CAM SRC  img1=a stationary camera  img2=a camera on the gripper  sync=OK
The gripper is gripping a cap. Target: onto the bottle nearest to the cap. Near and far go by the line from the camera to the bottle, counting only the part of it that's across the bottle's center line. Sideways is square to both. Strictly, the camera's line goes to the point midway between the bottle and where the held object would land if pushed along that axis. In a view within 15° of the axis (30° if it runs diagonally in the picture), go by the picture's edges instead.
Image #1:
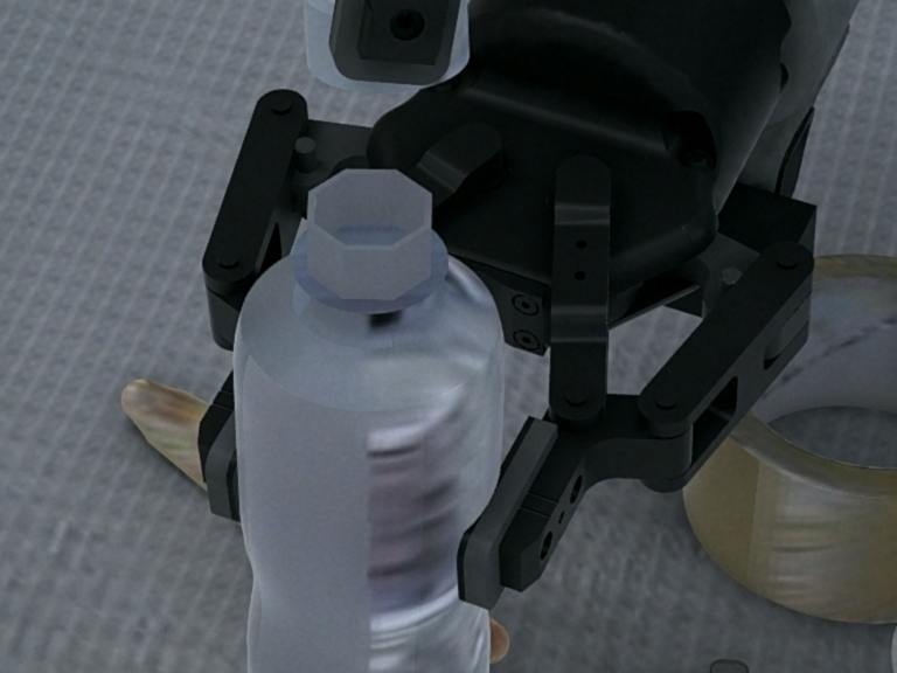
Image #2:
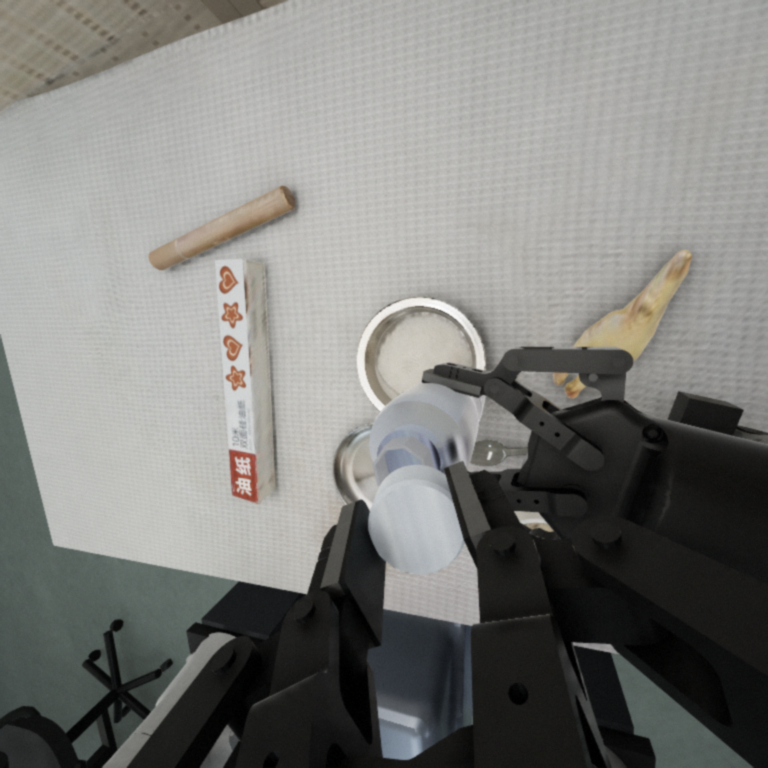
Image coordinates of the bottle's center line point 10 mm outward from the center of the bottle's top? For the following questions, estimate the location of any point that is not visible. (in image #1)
(369, 169)
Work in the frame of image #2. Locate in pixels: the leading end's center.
(418, 507)
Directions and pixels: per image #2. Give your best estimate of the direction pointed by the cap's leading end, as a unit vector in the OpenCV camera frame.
[0.13, -0.08, 0.99]
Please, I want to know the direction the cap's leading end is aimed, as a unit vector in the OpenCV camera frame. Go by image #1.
[0.04, 0.86, 0.50]
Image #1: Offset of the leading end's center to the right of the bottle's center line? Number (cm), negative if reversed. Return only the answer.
0.3
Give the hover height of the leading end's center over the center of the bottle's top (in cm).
2.6 cm
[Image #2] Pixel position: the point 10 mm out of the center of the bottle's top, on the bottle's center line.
(393, 482)
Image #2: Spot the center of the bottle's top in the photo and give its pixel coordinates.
(399, 472)
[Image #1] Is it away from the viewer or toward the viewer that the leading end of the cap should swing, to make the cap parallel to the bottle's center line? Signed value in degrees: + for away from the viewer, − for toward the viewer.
13
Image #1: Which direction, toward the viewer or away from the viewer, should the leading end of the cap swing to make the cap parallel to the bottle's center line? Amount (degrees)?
away, 13°
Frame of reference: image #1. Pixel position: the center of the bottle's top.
(369, 208)
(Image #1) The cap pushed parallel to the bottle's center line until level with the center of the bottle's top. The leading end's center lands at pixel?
(387, 163)
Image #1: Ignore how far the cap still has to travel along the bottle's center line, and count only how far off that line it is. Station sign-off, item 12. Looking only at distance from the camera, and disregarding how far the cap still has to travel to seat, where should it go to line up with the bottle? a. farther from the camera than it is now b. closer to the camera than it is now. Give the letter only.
b
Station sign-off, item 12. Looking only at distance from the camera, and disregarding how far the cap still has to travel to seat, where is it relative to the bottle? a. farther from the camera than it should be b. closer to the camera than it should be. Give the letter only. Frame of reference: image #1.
a
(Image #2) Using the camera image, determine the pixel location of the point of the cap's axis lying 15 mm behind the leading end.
(416, 527)
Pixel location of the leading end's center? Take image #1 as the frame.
(388, 57)
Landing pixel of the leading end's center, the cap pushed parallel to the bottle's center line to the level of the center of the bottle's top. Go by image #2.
(432, 476)
